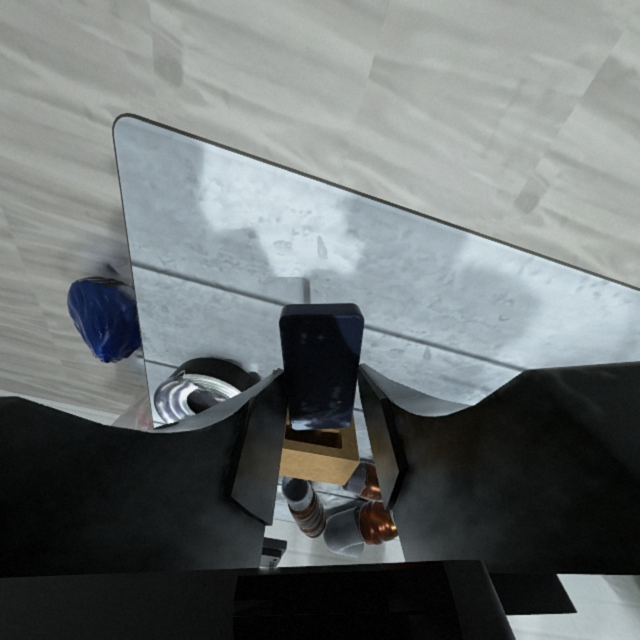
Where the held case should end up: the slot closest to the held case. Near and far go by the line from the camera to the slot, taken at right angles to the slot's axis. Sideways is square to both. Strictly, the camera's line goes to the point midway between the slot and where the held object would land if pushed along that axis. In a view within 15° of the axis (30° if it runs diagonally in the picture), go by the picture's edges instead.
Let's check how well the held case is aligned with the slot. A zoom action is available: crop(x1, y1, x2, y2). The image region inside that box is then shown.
crop(210, 250, 460, 500)
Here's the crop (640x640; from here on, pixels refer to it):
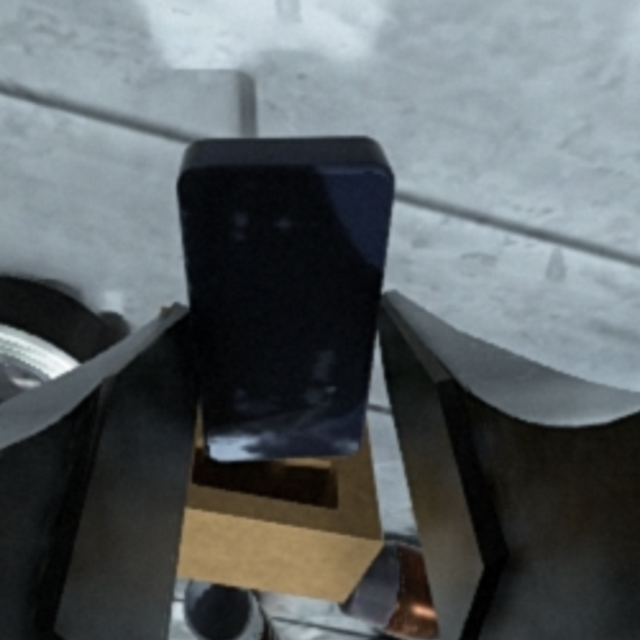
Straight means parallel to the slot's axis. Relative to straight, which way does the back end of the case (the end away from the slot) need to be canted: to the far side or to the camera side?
Far side
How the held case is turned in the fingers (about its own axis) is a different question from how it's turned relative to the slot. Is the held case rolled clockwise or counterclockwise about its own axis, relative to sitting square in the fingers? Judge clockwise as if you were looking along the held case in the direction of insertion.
counterclockwise
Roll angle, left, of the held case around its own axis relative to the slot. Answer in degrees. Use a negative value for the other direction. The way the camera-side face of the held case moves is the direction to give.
-3
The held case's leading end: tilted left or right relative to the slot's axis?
right
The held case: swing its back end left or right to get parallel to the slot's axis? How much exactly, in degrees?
right, 14°
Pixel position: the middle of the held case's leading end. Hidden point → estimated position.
(282, 438)
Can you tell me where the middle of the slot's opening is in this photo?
(266, 472)
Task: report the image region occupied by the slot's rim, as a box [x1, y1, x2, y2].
[190, 436, 339, 510]
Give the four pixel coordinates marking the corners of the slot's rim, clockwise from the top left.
(197, 436), (335, 463), (339, 510), (190, 483)
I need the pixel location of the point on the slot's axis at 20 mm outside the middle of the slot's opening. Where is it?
(286, 428)
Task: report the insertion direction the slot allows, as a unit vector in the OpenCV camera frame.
[-0.27, 0.83, 0.48]
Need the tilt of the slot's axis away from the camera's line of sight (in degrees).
35°
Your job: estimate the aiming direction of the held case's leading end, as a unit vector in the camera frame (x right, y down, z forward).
[0.00, 0.86, 0.51]
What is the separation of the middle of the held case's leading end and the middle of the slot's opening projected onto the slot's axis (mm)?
15 mm
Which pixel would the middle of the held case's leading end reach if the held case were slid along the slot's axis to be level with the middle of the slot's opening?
(267, 472)
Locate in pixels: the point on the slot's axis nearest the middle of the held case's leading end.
(282, 439)
